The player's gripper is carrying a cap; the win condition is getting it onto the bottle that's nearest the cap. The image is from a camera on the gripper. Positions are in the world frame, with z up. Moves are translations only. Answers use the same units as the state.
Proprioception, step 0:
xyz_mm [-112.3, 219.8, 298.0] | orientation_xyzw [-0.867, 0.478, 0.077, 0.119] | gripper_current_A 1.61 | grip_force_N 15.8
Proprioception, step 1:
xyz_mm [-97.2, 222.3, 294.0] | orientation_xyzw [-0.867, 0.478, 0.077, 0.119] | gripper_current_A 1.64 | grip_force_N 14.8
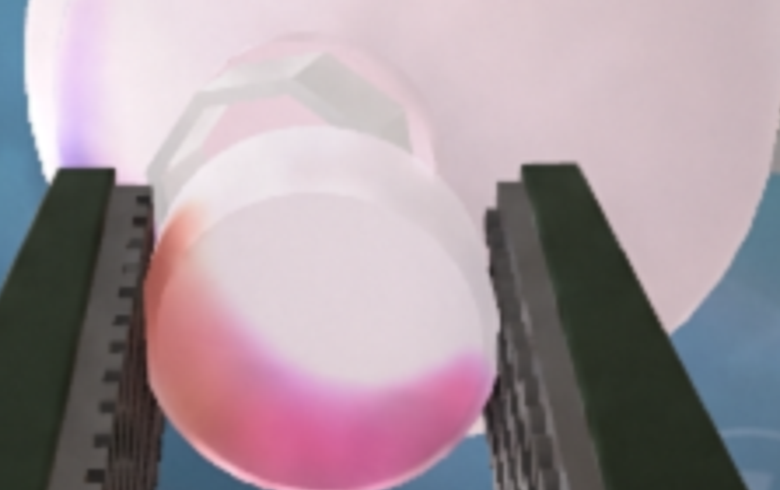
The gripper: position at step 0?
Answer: [-112.3, 219.8, 298.0]
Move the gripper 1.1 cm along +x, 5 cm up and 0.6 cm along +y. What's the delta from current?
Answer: [11.0, 6.0, 50.0]
